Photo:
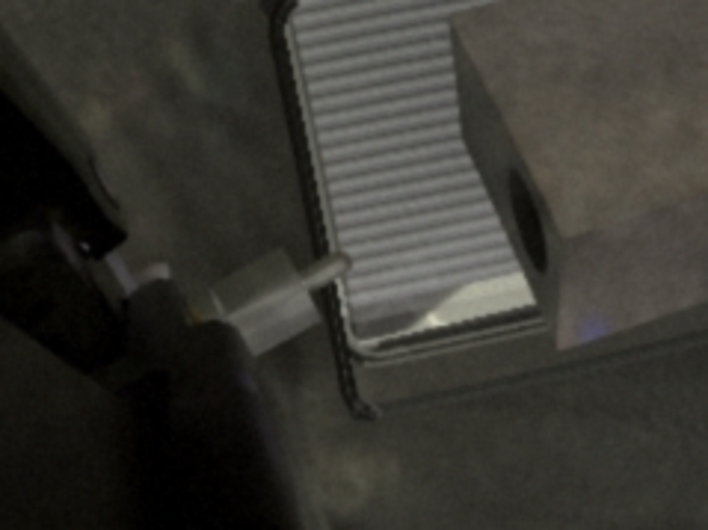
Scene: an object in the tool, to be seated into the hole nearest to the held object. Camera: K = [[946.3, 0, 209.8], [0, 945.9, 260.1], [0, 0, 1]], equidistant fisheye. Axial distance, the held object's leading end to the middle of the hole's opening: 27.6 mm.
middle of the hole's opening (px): (527, 221)
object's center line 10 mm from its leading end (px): (291, 289)
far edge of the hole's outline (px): (516, 223)
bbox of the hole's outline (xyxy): [508, 168, 546, 273]
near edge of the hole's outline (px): (538, 217)
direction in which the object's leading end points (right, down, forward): [0.88, -0.47, -0.04]
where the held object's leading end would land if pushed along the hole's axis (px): (526, 203)
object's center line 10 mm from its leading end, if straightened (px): (286, 277)

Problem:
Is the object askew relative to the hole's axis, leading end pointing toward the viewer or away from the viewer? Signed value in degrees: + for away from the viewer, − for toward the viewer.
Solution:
4

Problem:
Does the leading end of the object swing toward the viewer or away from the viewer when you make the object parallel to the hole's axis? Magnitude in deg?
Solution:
4° toward

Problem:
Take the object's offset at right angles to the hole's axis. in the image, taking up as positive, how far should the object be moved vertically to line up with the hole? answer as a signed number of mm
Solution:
-2.5 mm

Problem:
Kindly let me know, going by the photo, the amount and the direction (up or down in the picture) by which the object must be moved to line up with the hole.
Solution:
Down, 2.5 mm

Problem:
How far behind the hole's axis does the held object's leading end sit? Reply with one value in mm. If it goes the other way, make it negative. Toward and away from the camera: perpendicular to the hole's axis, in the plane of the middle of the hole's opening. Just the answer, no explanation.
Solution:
-3.0
